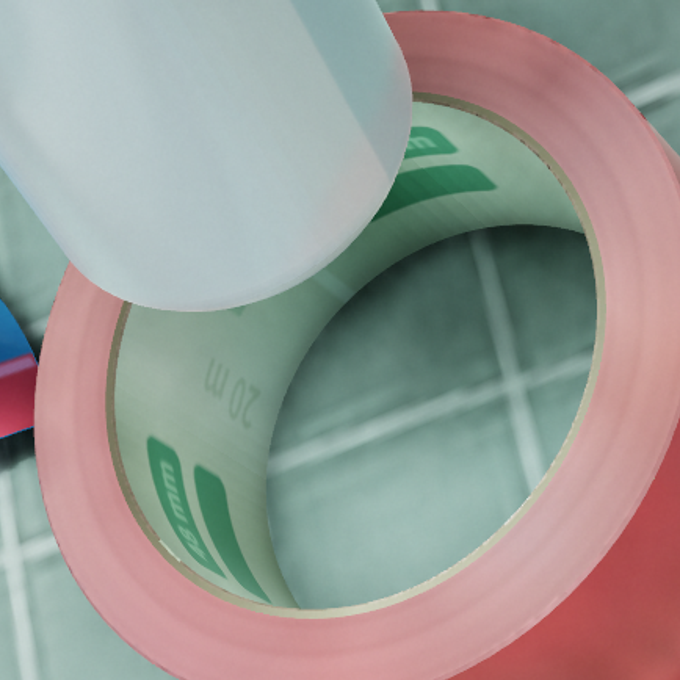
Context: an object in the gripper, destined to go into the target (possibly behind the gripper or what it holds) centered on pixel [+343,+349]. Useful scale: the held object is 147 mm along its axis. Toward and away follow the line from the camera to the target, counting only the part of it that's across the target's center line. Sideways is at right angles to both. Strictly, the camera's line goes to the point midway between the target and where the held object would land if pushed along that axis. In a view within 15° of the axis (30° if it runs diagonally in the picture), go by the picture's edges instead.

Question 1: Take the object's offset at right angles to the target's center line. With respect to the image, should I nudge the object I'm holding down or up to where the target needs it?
down
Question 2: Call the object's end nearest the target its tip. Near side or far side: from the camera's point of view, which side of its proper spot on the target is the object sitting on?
Far side
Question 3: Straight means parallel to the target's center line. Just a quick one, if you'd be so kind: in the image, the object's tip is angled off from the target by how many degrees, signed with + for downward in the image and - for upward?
+13.3°
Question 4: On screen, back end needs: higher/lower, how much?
Lower, 13.3°
